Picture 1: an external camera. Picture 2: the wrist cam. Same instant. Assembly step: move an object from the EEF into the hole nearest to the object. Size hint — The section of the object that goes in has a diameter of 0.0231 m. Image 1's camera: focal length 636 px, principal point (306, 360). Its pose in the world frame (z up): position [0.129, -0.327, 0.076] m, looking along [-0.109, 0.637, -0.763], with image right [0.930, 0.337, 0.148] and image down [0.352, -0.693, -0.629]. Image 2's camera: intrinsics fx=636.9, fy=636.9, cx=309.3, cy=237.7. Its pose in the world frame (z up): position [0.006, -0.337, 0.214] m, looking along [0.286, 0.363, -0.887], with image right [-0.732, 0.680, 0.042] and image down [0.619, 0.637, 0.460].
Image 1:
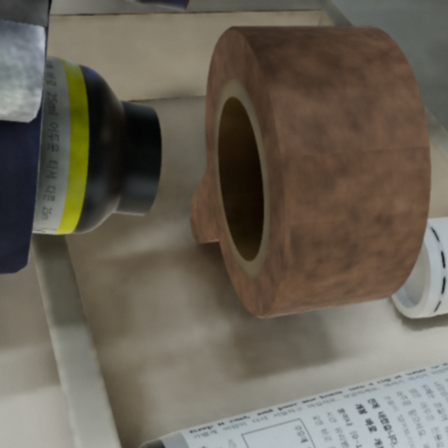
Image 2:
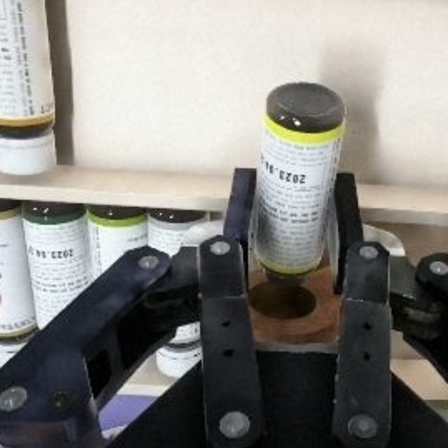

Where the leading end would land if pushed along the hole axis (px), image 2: (281, 306)
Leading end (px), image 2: (286, 271)
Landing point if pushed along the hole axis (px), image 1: (241, 154)
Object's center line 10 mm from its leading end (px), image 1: (75, 151)
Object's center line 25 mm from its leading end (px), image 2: (292, 218)
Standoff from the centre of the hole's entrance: 15.2 mm
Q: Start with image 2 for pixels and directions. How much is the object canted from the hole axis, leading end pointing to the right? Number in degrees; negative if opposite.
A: 0
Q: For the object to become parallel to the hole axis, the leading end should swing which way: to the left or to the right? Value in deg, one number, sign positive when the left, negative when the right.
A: 0
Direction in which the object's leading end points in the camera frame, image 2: [-0.11, 0.74, 0.67]
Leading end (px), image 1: (144, 161)
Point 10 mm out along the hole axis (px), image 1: (178, 187)
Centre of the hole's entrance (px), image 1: (238, 182)
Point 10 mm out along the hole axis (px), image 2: (284, 276)
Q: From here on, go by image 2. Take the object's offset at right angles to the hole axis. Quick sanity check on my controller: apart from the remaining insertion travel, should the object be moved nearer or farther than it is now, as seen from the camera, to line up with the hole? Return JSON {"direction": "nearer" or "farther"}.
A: {"direction": "farther"}
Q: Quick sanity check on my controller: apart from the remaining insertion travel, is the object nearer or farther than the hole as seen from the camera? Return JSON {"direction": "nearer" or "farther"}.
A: {"direction": "nearer"}
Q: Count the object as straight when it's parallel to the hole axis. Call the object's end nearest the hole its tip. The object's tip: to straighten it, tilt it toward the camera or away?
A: Toward, by 15°.
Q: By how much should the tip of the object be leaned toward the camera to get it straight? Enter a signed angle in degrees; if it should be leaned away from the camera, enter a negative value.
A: 15°
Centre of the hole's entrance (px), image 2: (281, 299)
